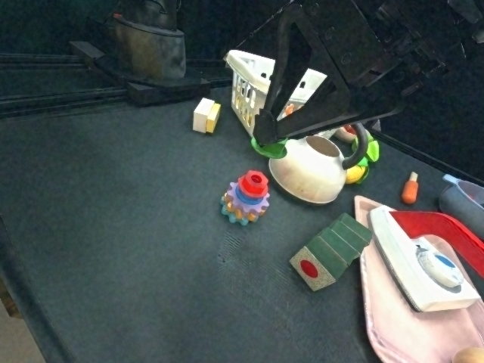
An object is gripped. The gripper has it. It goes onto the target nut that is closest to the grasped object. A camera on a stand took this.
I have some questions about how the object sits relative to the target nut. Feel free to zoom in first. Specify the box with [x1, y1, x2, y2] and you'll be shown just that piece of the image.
[210, 130, 310, 230]
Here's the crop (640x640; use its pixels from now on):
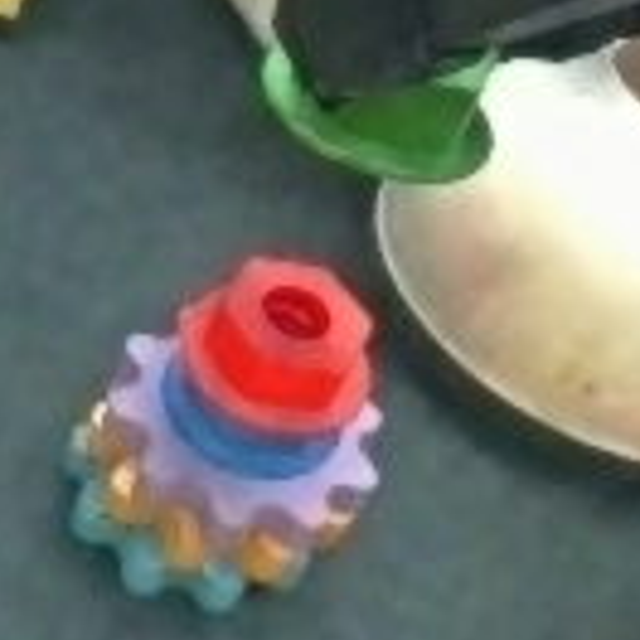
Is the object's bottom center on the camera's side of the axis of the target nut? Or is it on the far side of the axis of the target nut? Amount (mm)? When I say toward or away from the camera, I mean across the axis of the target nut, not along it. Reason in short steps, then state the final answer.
Bottom at (374, 112), target nut at (297, 310)
Gap along the axis ≈ 39.0 mm
Pushed straight on, it lands at (291, 303)
Its miss has a component of 4.1 px away from the camera
Scale that way ≈ 3.89 px/mm
Offset = 4.1 / 3.89 = 1.1 mm
Answer: 1.1 mm to the far side
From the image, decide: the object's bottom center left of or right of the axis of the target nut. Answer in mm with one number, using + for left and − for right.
+1.4
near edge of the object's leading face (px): (348, 170)
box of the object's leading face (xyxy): [259, 46, 488, 189]
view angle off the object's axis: 62°
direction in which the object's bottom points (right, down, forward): [-0.26, 0.70, 0.66]
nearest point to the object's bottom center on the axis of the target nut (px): (382, 120)
